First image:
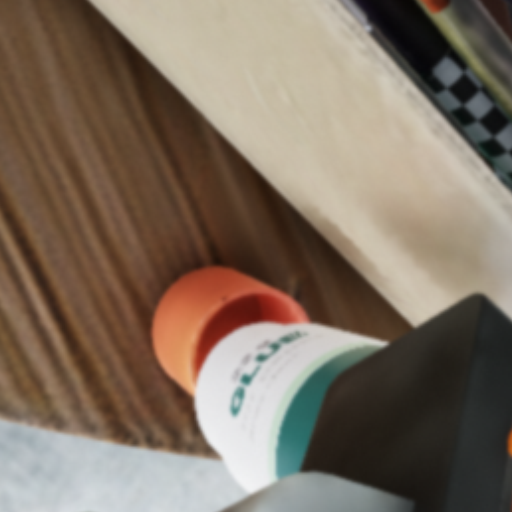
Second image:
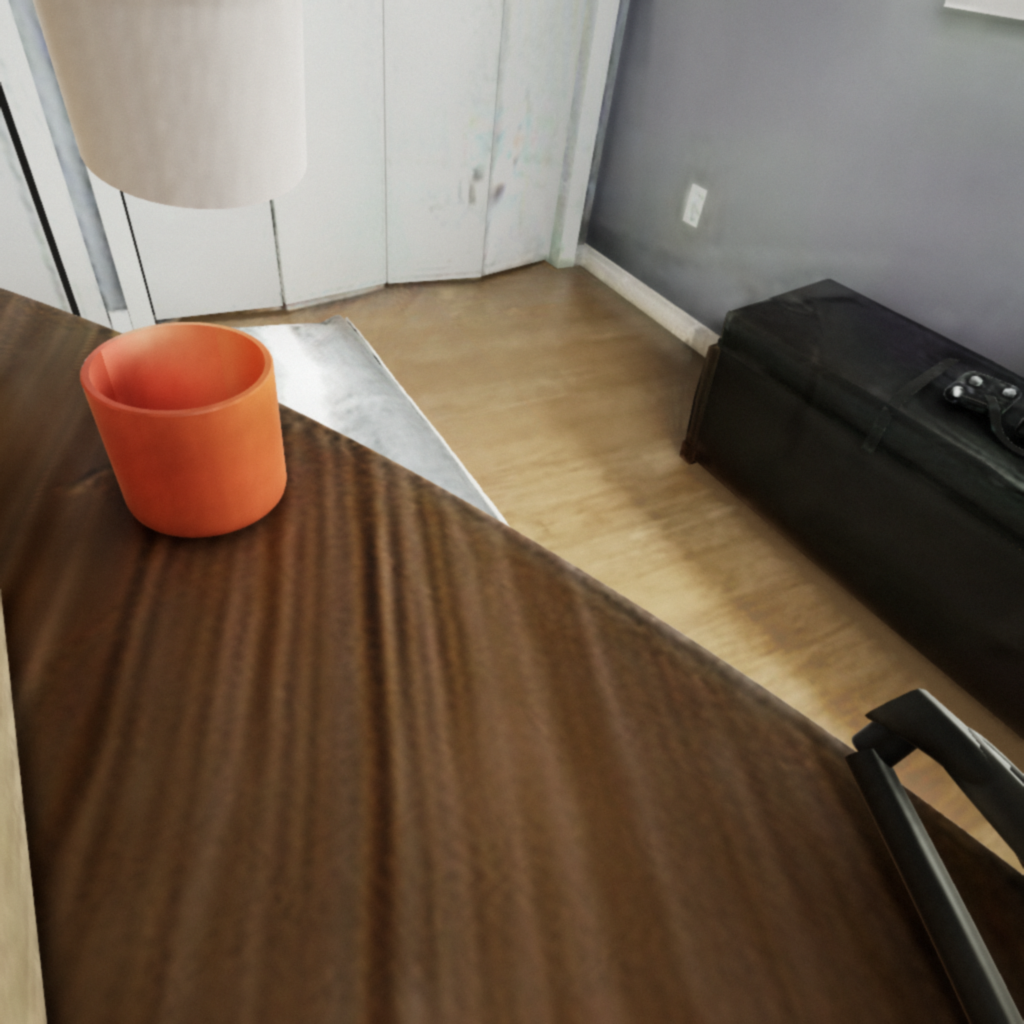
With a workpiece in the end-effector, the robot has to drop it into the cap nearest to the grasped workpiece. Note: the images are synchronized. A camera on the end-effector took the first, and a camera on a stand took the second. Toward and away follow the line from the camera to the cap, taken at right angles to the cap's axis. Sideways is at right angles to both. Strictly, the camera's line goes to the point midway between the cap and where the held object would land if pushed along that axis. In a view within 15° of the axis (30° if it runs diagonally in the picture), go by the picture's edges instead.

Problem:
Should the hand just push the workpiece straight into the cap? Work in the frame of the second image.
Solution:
Not yet. Swing the workpiece's tail end 11° away from the viewer, pivoting on its leading end. Move the workpiece 7.2 mm to the left and 9.1 mm away from the viewer. Then push it straight in.
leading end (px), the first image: [265, 395]
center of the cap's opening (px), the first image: [254, 355]
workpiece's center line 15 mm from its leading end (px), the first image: [293, 410]
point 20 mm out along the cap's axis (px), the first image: [297, 384]
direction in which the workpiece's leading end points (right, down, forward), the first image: [-0.26, 0.12, 0.96]
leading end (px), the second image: [198, 150]
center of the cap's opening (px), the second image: [180, 364]
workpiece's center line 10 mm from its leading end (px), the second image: [182, 50]
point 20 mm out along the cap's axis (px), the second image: [148, 229]
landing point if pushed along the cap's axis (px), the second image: [239, 391]
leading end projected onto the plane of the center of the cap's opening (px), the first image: [198, 347]
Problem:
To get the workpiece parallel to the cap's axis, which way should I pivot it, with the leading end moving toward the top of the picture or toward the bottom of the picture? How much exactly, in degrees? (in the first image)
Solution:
9° up
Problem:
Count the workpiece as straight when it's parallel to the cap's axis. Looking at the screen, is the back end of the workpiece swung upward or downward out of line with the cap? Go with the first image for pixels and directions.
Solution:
upward
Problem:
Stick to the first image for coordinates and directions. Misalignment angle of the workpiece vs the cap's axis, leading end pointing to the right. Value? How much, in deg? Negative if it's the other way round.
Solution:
7
